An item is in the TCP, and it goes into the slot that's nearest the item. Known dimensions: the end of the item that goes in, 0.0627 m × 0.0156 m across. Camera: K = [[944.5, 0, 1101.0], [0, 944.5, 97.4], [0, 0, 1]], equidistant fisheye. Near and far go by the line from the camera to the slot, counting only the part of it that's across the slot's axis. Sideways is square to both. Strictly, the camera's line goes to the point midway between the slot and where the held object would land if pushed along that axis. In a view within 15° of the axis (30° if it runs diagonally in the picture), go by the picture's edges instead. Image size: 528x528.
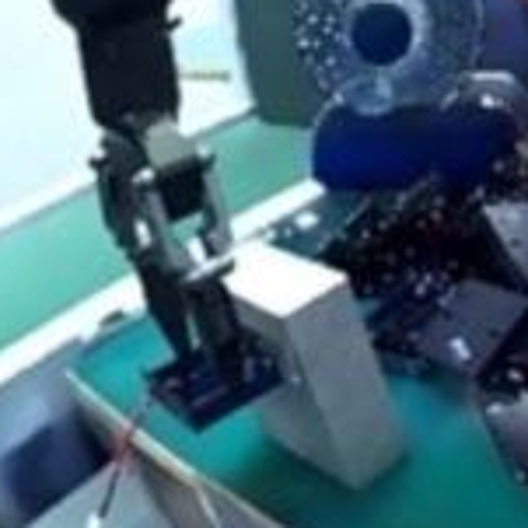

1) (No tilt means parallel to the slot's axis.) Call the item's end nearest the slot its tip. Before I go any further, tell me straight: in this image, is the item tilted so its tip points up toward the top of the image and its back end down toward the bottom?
No
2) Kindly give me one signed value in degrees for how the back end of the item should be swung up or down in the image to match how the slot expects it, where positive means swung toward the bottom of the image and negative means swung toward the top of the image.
+3.6°
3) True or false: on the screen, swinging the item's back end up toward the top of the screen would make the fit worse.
True
